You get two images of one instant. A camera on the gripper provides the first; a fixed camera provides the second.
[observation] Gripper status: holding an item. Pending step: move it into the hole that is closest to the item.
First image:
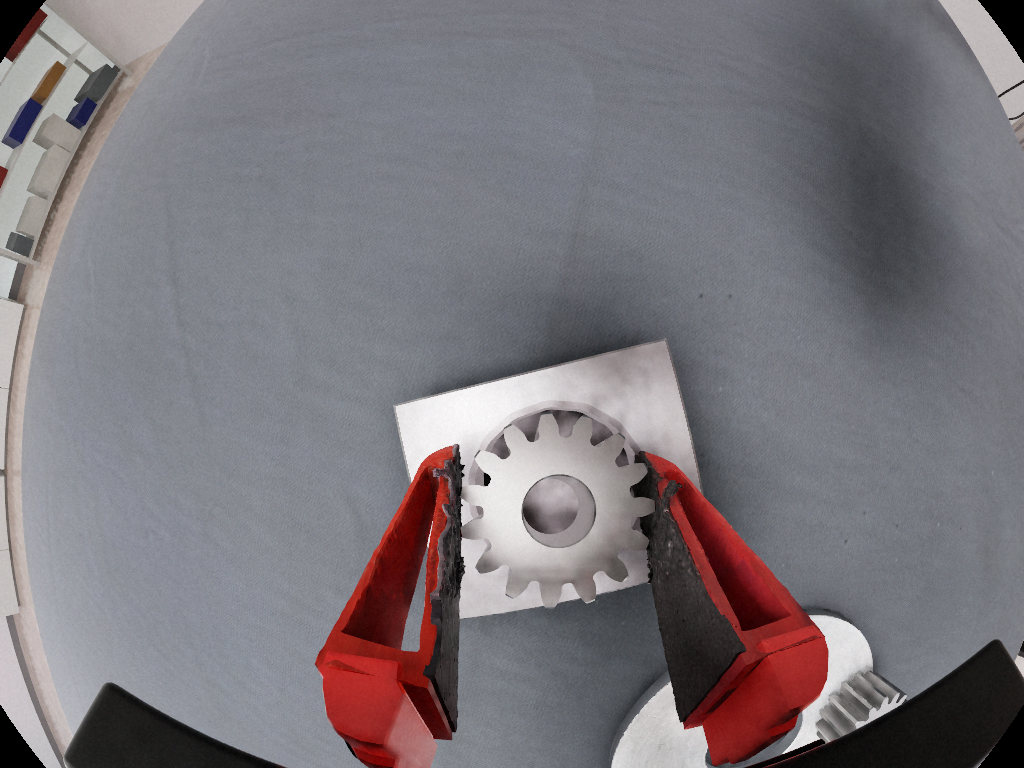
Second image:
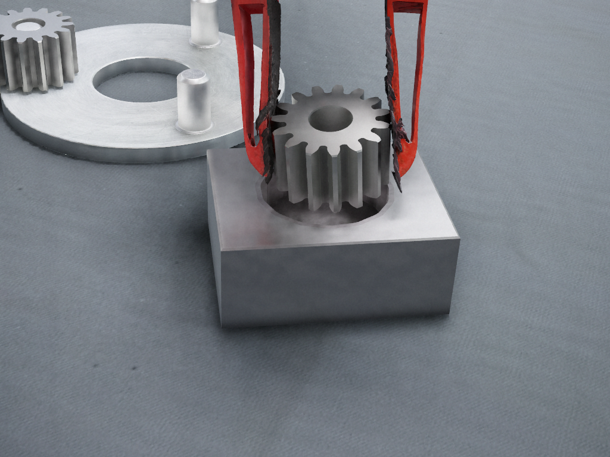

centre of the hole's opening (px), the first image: [558, 491]
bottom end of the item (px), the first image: [550, 506]
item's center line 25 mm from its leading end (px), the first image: [558, 511]
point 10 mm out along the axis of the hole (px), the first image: [559, 497]
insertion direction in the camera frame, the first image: [0.09, 0.10, 0.99]
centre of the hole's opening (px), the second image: [325, 189]
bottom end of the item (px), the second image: [332, 174]
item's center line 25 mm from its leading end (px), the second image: [330, 119]
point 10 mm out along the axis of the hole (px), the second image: [326, 165]
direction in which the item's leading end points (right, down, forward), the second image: [0.05, 0.74, 0.67]
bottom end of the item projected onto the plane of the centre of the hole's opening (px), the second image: [331, 185]
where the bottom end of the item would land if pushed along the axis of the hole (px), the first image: [550, 503]
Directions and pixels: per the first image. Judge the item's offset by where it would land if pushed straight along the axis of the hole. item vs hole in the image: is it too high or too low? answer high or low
low
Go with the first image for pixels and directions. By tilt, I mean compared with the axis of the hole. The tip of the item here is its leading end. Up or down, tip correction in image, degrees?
Up 9°
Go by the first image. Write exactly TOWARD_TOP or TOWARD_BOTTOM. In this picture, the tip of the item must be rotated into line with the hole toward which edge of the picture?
TOWARD_TOP
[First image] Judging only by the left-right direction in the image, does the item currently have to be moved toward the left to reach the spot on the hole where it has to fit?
No
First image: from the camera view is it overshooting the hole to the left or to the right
to the left
